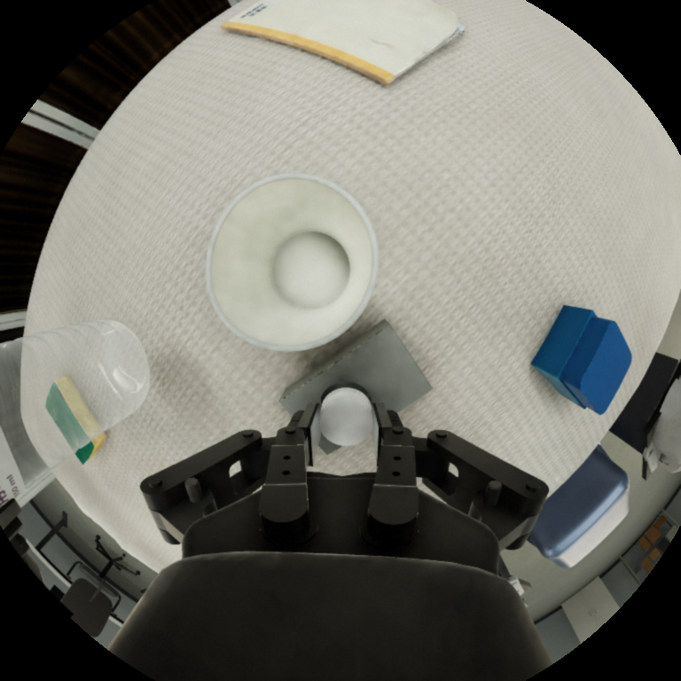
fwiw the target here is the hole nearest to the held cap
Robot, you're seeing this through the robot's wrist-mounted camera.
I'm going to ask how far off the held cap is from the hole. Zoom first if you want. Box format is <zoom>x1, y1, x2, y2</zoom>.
<zoom>270, 340, 390, 460</zoom>
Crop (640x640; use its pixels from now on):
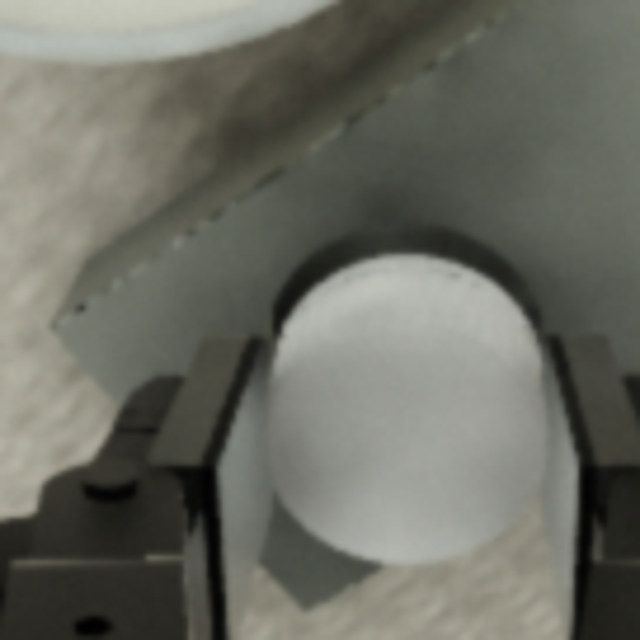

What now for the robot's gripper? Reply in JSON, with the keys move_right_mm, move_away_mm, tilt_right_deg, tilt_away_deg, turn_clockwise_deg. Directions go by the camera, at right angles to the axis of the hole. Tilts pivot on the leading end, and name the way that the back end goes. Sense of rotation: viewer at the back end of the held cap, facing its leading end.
{"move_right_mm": -0.3, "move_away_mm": 0.1, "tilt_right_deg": 1, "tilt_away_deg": 2, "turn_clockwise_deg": 0}

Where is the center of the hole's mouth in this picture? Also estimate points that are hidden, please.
(405, 353)

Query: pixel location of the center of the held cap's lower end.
(407, 378)

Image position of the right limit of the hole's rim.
(546, 351)

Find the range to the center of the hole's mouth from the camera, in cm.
17.7 cm

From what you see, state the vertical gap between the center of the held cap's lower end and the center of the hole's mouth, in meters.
0.0070 m

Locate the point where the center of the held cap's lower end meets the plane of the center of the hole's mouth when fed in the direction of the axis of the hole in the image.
(407, 352)
